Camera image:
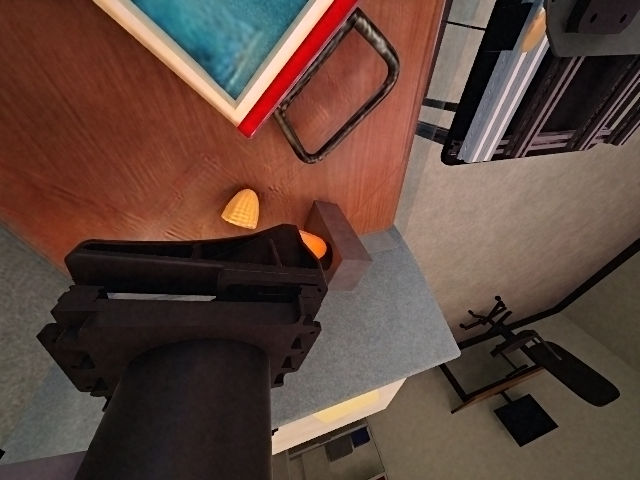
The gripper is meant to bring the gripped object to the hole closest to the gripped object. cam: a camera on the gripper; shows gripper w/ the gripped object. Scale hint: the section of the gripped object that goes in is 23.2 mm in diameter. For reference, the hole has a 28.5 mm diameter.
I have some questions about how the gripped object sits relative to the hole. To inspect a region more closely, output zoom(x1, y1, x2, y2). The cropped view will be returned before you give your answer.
zoom(280, 200, 380, 300)
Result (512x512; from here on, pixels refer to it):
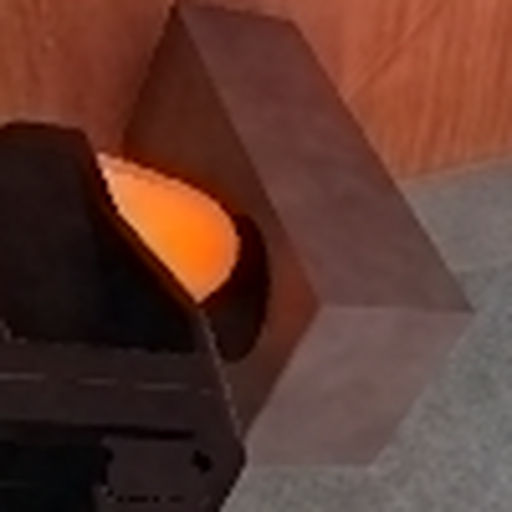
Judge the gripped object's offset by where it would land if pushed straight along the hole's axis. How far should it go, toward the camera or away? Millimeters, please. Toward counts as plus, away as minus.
-3.9 mm
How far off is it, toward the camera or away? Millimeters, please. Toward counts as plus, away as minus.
+3.9 mm
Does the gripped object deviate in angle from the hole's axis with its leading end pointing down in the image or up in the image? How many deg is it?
3 deg up
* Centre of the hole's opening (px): (233, 287)
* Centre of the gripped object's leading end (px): (232, 247)
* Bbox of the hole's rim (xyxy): [201, 213, 269, 362]
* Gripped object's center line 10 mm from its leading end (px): (184, 246)
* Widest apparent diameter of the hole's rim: 149 px
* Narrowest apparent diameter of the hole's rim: 68 px
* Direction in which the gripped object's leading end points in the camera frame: [0.89, 0.04, 0.46]
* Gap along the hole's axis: 2.7 mm
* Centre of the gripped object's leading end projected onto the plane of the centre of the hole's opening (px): (245, 248)
